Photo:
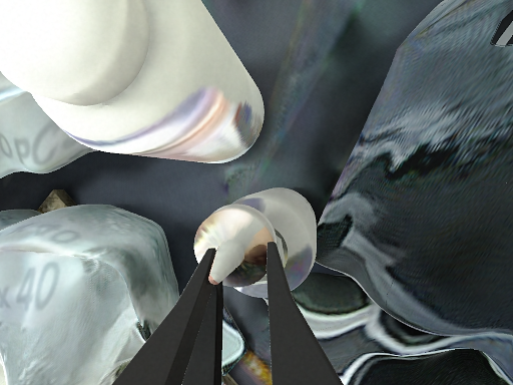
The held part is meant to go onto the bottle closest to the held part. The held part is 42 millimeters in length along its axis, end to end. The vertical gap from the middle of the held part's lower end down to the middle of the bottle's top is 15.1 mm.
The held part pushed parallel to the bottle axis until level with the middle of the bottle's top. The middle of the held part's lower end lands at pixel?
x=245, y=234
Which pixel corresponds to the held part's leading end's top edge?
x=237, y=203
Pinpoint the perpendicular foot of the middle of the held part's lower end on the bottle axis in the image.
x=248, y=265
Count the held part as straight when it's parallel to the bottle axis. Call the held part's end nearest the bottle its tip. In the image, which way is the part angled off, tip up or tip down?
Tip up
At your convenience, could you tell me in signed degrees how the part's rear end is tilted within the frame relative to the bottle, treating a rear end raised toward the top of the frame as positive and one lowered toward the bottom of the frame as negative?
-9°
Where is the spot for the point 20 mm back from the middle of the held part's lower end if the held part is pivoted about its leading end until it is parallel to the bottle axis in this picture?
x=228, y=249
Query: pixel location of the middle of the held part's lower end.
x=239, y=240
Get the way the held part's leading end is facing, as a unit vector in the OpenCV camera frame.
[0.17, -0.21, 0.96]
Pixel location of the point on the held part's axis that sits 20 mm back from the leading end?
x=228, y=256
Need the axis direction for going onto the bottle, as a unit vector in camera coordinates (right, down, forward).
[0.17, -0.06, 0.98]
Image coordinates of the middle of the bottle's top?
x=254, y=257
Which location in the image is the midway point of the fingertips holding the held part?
x=243, y=252
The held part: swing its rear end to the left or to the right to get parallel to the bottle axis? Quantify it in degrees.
0°
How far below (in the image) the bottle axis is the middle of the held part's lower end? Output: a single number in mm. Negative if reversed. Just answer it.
-13
